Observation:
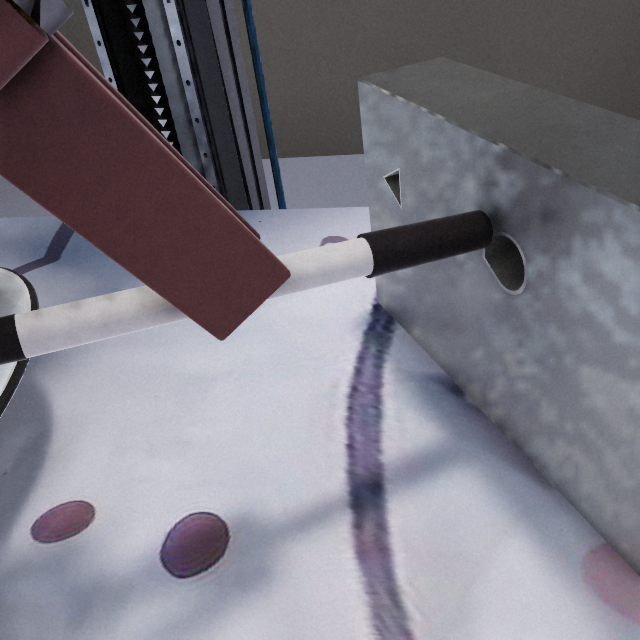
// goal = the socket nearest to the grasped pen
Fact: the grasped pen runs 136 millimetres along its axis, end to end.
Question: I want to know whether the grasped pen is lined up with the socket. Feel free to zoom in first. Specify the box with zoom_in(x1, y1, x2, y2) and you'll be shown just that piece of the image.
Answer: zoom_in(290, 60, 580, 350)
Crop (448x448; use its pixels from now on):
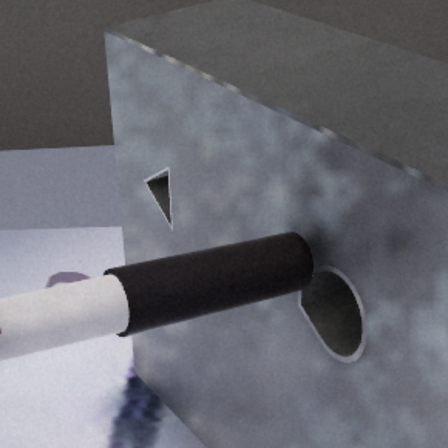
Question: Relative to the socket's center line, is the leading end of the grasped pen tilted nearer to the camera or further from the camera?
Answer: further
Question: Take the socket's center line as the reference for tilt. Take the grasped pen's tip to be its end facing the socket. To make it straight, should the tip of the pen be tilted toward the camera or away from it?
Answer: The tip should be tilted 4° toward the camera.
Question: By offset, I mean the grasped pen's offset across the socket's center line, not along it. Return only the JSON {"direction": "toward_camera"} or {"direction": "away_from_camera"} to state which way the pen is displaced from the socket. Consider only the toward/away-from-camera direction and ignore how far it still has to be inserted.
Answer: {"direction": "away_from_camera"}
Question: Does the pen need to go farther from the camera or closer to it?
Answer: Closer to the camera, by 2.1 mm.
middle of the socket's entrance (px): (330, 310)
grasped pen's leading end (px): (295, 258)
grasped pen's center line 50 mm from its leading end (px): (18, 322)
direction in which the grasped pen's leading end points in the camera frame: [0.92, -0.24, 0.31]
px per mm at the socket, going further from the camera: 3.2
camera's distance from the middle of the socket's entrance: 17.1 cm
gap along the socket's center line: 2.0 mm
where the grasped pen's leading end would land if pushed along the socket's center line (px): (305, 255)
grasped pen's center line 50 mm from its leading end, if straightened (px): (19, 347)
